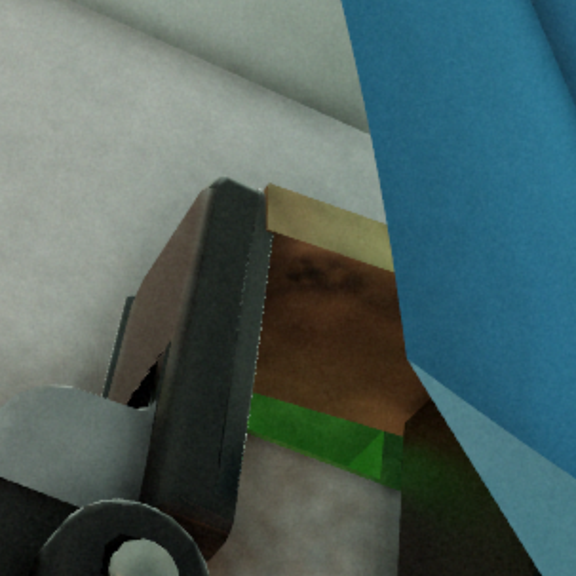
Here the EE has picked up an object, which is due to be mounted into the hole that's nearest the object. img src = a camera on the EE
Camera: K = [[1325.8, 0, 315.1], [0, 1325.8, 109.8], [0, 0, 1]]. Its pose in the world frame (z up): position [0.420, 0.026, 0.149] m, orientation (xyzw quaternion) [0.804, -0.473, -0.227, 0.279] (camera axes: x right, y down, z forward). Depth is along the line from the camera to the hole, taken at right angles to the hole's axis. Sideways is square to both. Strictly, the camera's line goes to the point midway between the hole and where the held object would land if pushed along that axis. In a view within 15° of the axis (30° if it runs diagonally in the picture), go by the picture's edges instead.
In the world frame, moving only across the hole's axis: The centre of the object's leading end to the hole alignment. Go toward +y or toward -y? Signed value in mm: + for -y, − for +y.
-0.6

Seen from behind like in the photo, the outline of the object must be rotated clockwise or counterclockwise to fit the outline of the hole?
clockwise

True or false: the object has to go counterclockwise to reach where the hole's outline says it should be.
False.

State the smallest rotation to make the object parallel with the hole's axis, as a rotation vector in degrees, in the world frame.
[0, 0, 1]

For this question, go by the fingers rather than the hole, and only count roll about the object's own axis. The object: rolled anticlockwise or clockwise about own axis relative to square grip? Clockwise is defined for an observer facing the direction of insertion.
anticlockwise

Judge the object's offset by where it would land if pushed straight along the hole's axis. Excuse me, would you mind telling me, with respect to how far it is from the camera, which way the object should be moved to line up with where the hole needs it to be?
Nearer the camera

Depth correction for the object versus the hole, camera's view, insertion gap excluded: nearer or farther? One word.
nearer

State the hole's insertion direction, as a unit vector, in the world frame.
[-1.00, 0.00, 0.00]
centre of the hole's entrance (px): (262, 407)
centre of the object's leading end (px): (285, 379)
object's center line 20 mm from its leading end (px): (380, 275)
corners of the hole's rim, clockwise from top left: (143, 335), (384, 429), (380, 479), (131, 384)
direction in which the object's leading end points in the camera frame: [-0.47, 0.62, 0.63]
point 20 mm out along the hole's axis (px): (351, 305)
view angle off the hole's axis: 40°
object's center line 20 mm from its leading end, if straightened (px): (376, 272)
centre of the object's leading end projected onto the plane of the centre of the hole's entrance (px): (269, 397)
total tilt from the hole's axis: 1°
